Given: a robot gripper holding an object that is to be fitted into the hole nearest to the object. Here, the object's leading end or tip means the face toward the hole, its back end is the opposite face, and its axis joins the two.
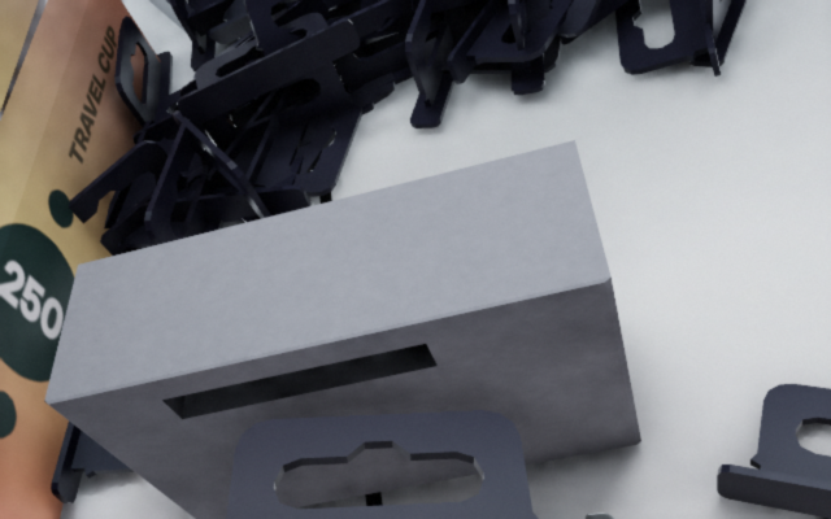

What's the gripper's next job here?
Tilt the object's back end 7° away from the camera, pivoting on its leading end. Roll it 16° counterclockwise, as seen from its back end. Move the object 12.5 mm left and 10.7 mm away from the camera. Then push it straight in.
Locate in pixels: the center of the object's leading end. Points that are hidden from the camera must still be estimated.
(378, 418)
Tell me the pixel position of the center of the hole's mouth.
(298, 383)
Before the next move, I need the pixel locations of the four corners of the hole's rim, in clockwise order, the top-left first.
(161, 400), (426, 343), (437, 365), (182, 419)
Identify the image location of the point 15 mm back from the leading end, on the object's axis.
(379, 509)
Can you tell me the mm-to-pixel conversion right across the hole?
6.1
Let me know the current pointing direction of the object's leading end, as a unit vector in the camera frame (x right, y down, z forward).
[-0.05, -0.69, 0.73]
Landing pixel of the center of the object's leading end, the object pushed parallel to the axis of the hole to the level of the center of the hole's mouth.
(375, 346)
